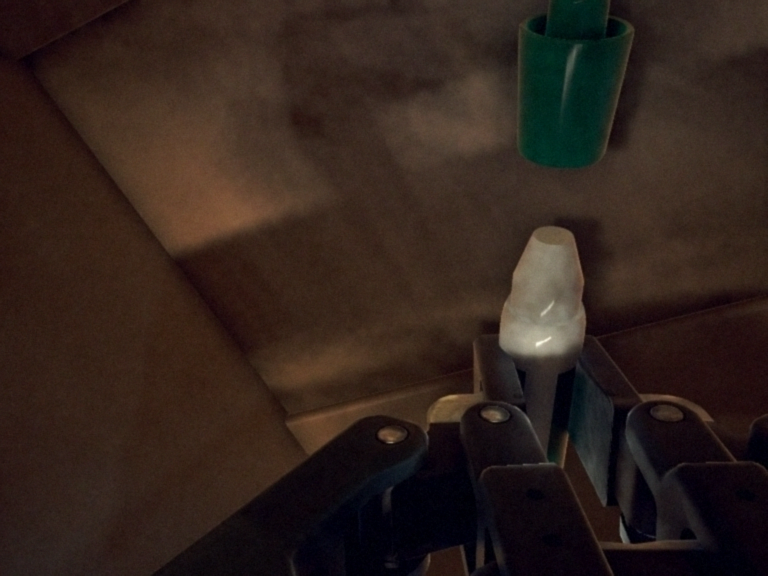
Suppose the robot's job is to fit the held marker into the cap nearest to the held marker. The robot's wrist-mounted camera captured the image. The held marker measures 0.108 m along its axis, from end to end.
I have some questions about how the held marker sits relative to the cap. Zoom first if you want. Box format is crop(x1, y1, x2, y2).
crop(378, 90, 768, 480)
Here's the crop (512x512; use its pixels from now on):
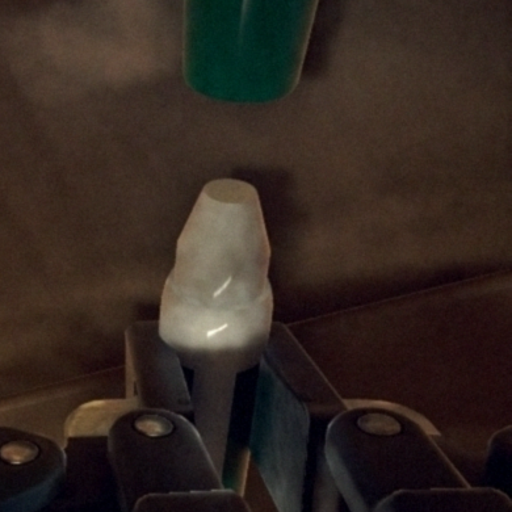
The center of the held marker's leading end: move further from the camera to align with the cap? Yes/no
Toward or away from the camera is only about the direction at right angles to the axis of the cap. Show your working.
Leading end at x=230, y=190, cap at x=239, y=79
Gap along the axis ≈ 16.9 mm
Pushed straight in, it lands at x=243, y=87
Its miss has a component of 8.3 px nearer to the camera
Scale that way ≈ 2.89 px/mm
Offset = 8.3 / 2.89 = 2.9 mm
Answer: Yes
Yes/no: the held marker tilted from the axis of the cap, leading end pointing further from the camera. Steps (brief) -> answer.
Leading end at x=230, y=190
30 mm back along its center line: x=211, y=348
If it were straight, that would be at x=210, y=342
The difference has a component of 5.4 px nearer to the camera
At about 3.75 px/mm, that's 5.4 / 3.75 = 1.4 mm
Its tail end leans asin(1.4 / 30) = 3° that way, so its leading end points further from the camera
Answer: Yes
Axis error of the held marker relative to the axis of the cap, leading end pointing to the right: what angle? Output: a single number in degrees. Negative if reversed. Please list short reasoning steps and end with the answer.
Leading end at x=230, y=190
30 mm back along its center line: x=211, y=348
If it were straight, that would be at x=210, y=342
The difference has a component of 1.3 px to the right
At about 6.05 px/mm, that's 1.3 / 6.05 = 0.2 mm
Its tail end leans asin(0.2 / 30) = 0° that way
Answer: 0
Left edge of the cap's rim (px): x=188, y=75
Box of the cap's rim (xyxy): [187, 59, 292, 101]
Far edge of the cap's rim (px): x=242, y=59
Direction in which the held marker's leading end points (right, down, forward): [-0.02, -0.85, -0.53]
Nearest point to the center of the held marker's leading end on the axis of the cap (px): x=226, y=181
